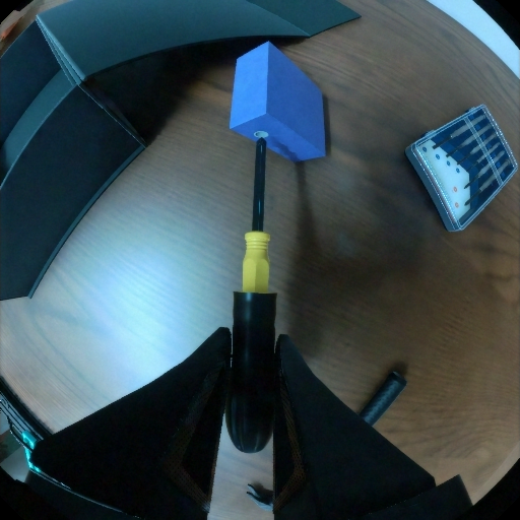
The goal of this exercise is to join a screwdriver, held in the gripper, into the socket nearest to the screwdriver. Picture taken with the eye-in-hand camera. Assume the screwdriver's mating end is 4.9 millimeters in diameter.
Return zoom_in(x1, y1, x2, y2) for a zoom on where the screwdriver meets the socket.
zoom_in(210, 110, 330, 230)
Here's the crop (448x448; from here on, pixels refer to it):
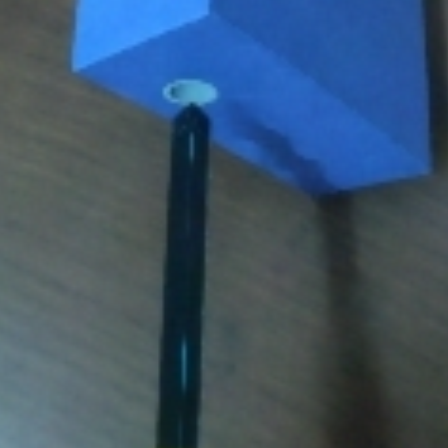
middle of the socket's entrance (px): (190, 92)
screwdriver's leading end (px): (192, 104)
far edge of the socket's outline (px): (190, 102)
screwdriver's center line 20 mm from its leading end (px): (186, 241)
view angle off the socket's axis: 62 degrees
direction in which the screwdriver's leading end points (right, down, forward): [0.04, -0.99, 0.10]
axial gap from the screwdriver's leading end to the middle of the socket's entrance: 5 mm
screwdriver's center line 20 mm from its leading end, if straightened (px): (186, 249)
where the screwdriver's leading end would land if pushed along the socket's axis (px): (193, 71)
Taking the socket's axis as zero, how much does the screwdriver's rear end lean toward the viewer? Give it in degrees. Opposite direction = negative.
8
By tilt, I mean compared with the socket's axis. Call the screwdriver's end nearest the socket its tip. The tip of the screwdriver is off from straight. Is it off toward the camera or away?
away
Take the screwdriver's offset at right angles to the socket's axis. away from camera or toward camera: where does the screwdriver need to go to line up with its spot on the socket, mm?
away from camera, 6 mm
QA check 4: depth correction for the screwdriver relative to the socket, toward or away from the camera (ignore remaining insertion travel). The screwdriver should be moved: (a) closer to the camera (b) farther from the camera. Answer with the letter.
b
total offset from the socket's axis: 6 mm
